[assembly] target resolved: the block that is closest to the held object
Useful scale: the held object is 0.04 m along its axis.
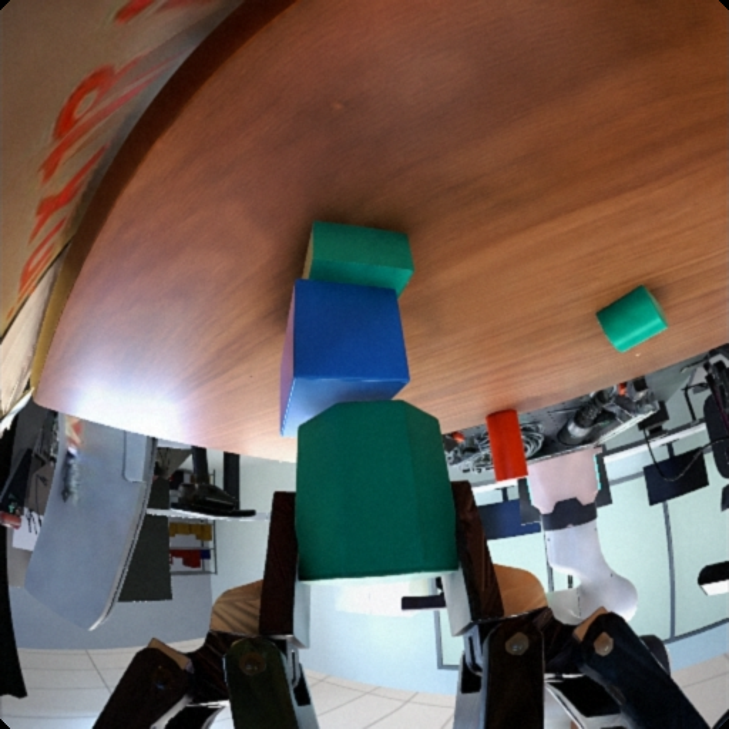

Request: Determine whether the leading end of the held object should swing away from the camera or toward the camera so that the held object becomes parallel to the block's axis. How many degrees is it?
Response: 14° toward

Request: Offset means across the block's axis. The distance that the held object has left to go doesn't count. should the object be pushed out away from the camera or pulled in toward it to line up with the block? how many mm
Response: pushed out away from the camera, 8.5 mm

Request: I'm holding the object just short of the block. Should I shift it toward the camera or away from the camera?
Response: I should shift it away from the camera.

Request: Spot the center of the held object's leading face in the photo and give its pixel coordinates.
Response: [368, 435]

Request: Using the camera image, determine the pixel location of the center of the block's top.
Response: [331, 416]

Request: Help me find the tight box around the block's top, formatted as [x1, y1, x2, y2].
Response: [279, 377, 412, 438]

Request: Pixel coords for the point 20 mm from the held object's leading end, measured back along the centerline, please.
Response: [373, 503]

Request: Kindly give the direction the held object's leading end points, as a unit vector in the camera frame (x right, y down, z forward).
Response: [-0.06, -0.78, 0.62]

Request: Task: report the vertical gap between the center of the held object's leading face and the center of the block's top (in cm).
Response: 0.87

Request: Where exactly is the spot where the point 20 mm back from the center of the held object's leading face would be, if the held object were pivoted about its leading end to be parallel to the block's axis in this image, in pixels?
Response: [374, 506]

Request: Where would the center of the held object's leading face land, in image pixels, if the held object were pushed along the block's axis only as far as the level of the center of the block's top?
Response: [365, 405]
